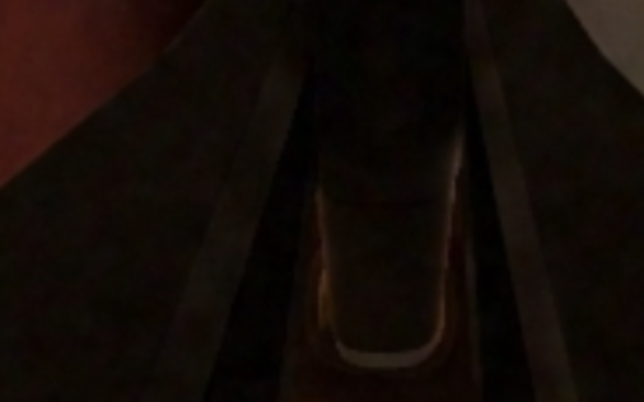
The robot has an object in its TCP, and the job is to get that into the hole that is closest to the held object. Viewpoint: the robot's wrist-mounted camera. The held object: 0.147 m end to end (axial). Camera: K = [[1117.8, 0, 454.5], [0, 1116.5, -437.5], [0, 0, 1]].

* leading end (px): (386, 319)
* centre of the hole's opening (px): (381, 298)
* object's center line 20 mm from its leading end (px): (387, 182)
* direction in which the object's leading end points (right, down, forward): [-0.03, 0.93, 0.36]
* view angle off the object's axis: 35°
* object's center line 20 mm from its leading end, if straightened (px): (406, 179)
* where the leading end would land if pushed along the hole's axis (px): (383, 339)
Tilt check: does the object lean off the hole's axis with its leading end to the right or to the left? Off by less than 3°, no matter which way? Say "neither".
right
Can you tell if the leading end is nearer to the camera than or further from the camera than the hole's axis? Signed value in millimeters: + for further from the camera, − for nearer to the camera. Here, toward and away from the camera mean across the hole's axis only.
-4.5
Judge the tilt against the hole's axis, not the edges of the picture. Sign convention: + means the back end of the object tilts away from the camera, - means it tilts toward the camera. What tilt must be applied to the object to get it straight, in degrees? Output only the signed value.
+2
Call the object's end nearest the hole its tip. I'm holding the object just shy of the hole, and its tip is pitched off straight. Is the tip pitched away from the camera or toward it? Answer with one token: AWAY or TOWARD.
AWAY
